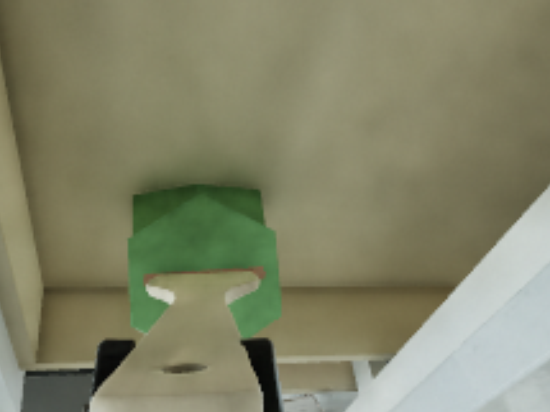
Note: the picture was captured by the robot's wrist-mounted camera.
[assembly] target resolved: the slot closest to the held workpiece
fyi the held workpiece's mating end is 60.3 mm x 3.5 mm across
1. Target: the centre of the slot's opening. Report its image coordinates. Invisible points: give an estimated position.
(204, 276)
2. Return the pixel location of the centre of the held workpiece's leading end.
(204, 275)
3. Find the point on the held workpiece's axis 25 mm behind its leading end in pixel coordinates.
(204, 278)
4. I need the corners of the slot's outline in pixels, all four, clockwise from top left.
(153, 274), (254, 268), (255, 279), (154, 285)
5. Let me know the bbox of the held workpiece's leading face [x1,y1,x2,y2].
[160, 271, 248, 279]
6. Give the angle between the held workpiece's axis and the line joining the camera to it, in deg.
4
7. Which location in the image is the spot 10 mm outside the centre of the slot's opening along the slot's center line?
(205, 274)
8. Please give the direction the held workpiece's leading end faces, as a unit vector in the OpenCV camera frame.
[-0.05, 0.01, 1.00]
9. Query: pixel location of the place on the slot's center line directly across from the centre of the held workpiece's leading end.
(205, 275)
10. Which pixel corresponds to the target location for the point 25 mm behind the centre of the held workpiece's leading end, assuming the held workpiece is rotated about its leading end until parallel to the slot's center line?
(206, 269)
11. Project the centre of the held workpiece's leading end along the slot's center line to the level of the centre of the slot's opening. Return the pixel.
(204, 276)
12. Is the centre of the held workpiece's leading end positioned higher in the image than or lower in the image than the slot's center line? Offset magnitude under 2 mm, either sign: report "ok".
ok
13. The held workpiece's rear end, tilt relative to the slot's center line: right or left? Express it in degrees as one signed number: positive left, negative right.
2
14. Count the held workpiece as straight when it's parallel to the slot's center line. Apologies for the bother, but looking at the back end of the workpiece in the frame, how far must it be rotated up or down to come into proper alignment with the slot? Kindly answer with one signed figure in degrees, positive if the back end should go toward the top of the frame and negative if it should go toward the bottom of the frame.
+12°
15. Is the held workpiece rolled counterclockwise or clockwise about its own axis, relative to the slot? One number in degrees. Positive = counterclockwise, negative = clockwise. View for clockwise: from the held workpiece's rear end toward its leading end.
-1
